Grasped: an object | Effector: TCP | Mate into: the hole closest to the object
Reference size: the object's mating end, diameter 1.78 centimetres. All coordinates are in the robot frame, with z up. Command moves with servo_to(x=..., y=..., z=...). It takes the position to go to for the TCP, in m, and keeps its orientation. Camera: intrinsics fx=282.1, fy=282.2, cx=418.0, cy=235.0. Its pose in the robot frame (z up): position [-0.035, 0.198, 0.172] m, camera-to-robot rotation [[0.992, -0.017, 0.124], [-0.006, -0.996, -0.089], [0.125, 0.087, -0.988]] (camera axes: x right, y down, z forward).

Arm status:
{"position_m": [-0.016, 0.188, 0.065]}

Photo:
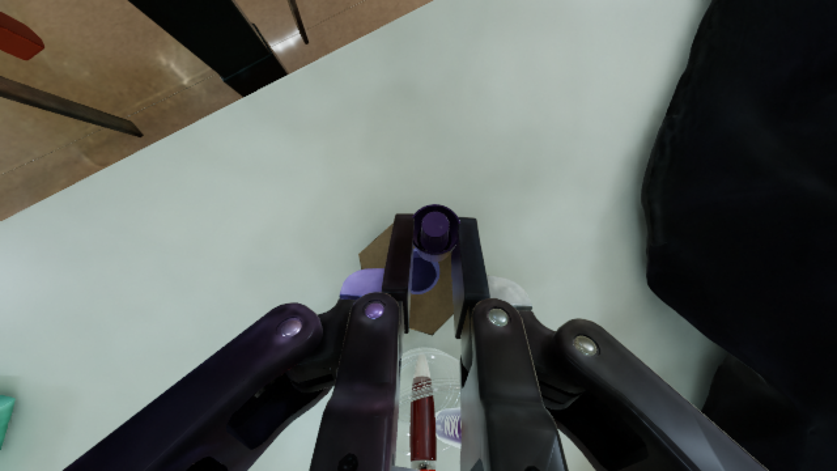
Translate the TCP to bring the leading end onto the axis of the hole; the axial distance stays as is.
servo_to(x=-0.024, y=0.179, z=0.067)

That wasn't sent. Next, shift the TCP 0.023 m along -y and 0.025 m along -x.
servo_to(x=-0.041, y=0.165, z=0.065)
